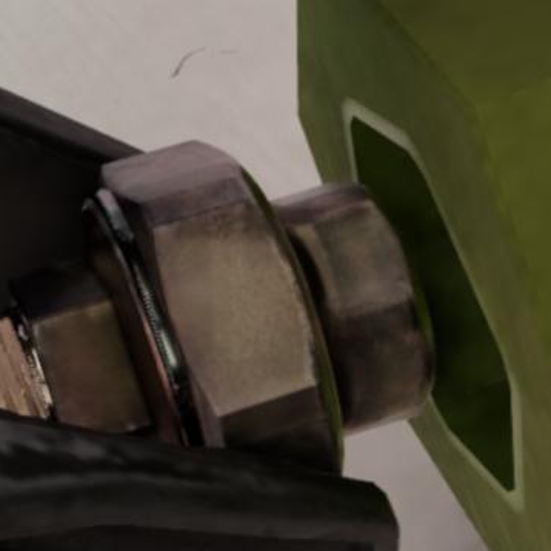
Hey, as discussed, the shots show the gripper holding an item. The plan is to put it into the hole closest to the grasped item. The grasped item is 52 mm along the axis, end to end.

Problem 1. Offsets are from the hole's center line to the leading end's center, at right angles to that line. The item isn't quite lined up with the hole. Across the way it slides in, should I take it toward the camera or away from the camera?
away
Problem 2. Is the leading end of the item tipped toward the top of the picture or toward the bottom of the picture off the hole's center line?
Down
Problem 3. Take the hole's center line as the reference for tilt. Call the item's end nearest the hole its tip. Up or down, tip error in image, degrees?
Down 3.8°
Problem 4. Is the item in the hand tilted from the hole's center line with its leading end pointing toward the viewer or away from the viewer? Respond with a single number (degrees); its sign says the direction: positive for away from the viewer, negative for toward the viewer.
5.0
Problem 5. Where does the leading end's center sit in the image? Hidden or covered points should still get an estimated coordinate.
(389, 291)
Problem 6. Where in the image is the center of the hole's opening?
(430, 302)
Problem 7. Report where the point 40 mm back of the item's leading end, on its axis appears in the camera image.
(27, 406)
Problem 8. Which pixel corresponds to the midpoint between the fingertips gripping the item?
(294, 319)
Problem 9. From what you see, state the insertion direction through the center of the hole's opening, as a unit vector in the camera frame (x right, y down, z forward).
[0.91, -0.36, 0.22]
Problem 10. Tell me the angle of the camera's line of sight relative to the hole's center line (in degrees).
77.7 degrees
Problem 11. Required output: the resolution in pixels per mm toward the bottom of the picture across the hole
9.0
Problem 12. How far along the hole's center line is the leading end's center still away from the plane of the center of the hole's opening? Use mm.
4.4 mm
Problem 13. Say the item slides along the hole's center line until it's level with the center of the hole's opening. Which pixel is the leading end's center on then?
(426, 277)
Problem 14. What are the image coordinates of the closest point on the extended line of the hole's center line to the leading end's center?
(393, 317)
